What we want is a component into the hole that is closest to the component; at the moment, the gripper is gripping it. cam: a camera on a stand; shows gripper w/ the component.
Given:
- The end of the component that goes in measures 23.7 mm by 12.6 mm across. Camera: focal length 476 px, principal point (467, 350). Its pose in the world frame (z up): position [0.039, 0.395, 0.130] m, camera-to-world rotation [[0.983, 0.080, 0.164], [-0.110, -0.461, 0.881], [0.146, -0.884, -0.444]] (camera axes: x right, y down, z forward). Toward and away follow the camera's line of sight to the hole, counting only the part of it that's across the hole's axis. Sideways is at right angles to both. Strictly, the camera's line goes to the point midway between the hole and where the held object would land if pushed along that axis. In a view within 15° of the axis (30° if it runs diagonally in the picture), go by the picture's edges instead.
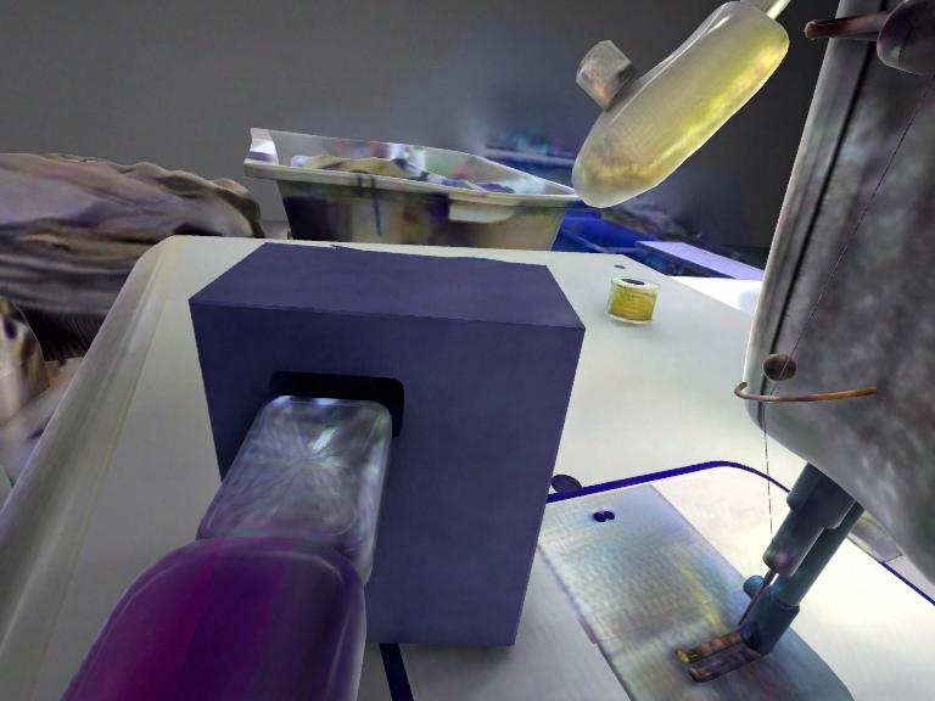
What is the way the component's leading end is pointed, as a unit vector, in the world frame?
[0.08, 0.99, 0.12]
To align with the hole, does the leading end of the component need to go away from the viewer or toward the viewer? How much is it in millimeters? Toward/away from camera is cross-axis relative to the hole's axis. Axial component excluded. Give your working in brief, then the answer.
Leading end at (332, 417), hole at (337, 406)
Gap along the axis ≈ 1.5 mm
Pushed straight in, it lands at (334, 413)
Its miss has a component of 7.7 px away from the viewer
Scale that way ≈ 4.27 px/mm
Offset = 7.7 / 4.27 = 1.8 mm
=> 1.8 mm toward
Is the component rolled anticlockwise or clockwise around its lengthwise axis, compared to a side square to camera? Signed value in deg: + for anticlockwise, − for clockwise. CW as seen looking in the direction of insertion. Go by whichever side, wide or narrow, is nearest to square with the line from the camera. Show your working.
Across its leading end, its midline runs from (274, 414) to (389, 420)
Square to the camera, that would run from (275, 401) to (386, 432)
So it's rolled about 17° anticlockwise
=> 17
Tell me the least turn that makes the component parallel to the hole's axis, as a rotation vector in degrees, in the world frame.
[-7, 1, 0]
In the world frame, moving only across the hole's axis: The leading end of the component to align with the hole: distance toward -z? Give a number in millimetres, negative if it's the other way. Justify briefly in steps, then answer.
Move to the right ≈ 0.2 mm, along [0.96, -0.07, -0.26]
Move away from the viewer ≈ -1.8 mm, along [-0.26, 0.02, -0.97]
z: 0.2 × -0.26 + -1.8 × -0.97 = 1.7 mm
=> -1.7
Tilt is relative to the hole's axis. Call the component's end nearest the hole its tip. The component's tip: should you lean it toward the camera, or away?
away
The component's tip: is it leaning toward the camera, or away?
toward
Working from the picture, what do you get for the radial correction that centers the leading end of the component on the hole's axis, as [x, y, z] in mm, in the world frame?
[0.7, 0.0, 1.7]
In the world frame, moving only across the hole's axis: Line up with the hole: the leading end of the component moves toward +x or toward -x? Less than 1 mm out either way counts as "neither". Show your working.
Move to the right ≈ 0.2 mm, along [0.96, -0.07, -0.26]
Move away from the viewer ≈ -1.8 mm, along [-0.26, 0.02, -0.97]
x: 0.2 × 0.96 + -1.8 × -0.26 = 0.7 mm
=> neither
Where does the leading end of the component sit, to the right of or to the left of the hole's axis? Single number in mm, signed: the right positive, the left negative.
-0.2
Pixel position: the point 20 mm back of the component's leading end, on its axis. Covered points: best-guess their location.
(304, 503)
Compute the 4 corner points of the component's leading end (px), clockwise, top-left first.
(270, 390), (389, 397), (389, 442), (278, 436)
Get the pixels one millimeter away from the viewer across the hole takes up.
4.3
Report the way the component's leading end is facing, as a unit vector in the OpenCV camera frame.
[-0.02, -0.56, 0.83]
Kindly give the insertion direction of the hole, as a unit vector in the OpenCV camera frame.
[-0.04, -0.45, 0.89]
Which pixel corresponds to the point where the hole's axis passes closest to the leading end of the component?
(336, 410)
